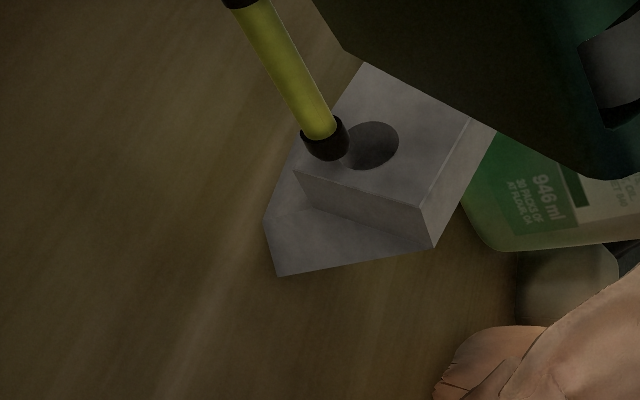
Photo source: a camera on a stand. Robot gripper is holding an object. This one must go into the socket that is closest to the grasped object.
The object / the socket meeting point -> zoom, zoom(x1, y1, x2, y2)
zoom(210, 10, 480, 280)
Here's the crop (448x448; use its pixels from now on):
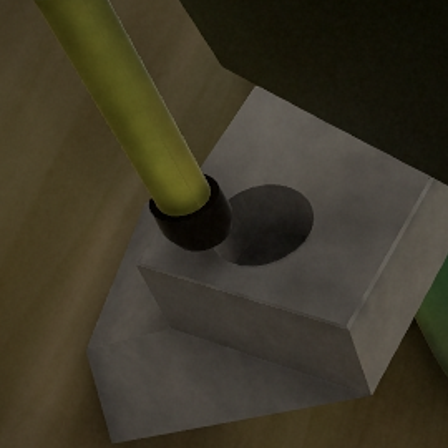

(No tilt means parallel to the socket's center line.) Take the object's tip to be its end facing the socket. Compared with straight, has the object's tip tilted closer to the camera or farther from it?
Closer to the camera.

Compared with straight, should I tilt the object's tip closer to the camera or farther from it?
Farther from the camera.

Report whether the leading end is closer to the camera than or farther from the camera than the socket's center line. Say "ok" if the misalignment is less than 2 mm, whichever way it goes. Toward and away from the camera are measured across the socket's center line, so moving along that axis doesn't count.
ok

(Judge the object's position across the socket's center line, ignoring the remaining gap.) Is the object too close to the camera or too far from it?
Too close

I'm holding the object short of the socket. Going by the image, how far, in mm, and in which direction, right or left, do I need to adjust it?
9.6 mm, right

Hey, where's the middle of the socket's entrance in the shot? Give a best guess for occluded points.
(261, 224)

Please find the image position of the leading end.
(202, 231)

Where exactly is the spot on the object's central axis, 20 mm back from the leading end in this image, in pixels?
(163, 141)

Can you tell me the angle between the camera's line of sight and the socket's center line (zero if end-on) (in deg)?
42

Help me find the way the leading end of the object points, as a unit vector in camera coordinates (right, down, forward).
[0.32, 0.66, 0.69]

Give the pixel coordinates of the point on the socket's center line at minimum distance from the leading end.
(252, 202)

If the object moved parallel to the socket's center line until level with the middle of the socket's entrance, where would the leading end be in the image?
(212, 252)

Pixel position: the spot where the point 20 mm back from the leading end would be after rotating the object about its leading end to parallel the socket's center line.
(165, 151)
